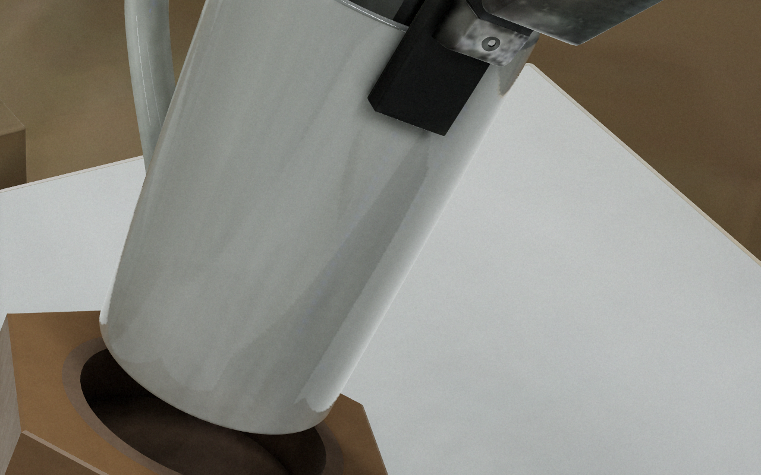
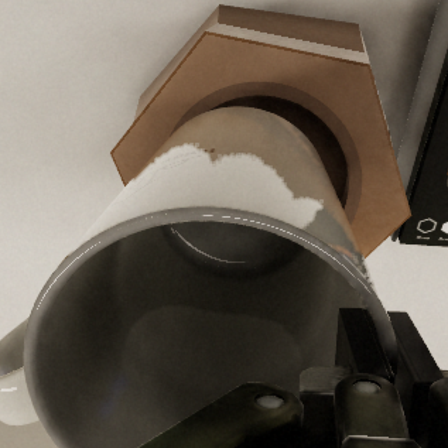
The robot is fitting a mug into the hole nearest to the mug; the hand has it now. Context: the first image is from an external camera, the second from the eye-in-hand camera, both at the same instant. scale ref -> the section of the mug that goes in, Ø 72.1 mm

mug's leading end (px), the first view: (217, 358)
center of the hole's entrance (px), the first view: (204, 416)
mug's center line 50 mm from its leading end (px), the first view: (283, 210)
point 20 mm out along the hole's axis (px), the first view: (230, 356)
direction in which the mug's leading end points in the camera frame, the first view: [-0.39, 0.82, 0.42]
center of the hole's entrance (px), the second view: (259, 184)
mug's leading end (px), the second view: (238, 194)
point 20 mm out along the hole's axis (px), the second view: (255, 200)
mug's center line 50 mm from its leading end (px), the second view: (231, 245)
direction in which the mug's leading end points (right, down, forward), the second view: [0.05, -0.42, 0.91]
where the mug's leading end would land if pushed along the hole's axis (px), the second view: (242, 183)
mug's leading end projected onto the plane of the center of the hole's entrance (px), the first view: (198, 402)
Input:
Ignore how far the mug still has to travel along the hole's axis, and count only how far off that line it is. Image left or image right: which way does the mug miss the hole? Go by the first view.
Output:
Image left
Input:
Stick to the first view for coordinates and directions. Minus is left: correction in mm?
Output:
3.1 mm
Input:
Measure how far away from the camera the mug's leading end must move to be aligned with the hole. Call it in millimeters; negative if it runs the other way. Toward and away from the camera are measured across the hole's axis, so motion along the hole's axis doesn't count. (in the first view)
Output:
-6.3
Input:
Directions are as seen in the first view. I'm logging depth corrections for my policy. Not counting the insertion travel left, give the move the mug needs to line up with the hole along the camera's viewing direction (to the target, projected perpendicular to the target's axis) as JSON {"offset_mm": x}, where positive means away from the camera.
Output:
{"offset_mm": -6.3}
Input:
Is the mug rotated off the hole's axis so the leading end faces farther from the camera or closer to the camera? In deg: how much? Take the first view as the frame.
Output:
farther, 3°
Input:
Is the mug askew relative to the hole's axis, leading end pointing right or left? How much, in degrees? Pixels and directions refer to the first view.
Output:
left, 1°
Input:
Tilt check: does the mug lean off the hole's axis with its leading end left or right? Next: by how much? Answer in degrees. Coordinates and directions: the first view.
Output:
left, 1°
